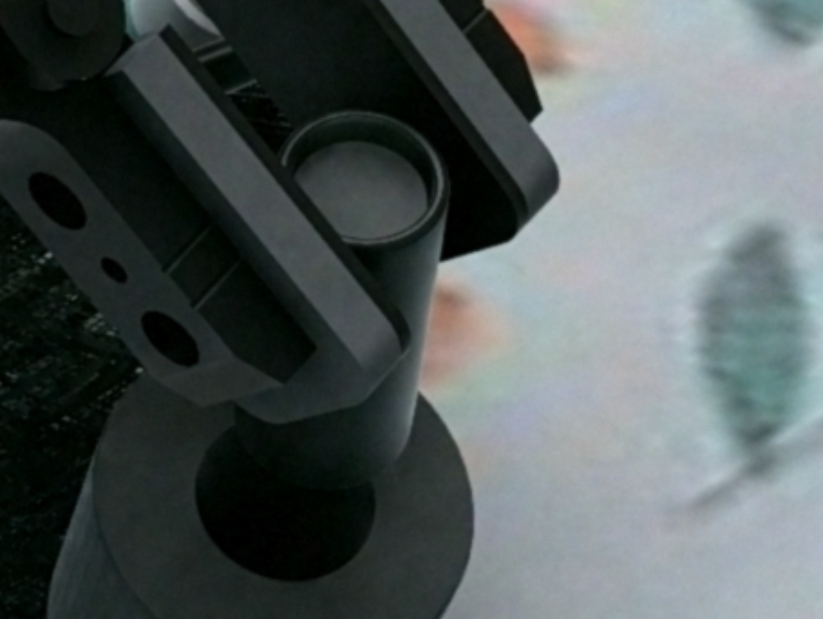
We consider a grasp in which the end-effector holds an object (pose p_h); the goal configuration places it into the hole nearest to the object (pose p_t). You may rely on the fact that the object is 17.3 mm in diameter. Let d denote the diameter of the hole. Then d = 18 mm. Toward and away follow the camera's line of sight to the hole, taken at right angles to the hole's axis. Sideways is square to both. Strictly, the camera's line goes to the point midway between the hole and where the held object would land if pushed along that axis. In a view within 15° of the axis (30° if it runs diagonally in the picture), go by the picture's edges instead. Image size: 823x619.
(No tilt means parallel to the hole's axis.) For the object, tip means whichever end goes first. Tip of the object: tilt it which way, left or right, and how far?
8° to the left
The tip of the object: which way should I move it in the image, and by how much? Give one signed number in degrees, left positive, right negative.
8°
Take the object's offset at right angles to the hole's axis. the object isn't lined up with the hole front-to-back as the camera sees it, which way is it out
back, away from the camera
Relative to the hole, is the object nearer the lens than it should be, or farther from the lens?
Farther
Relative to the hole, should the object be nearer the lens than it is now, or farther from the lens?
Nearer
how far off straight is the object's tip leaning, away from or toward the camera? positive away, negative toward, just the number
-3°
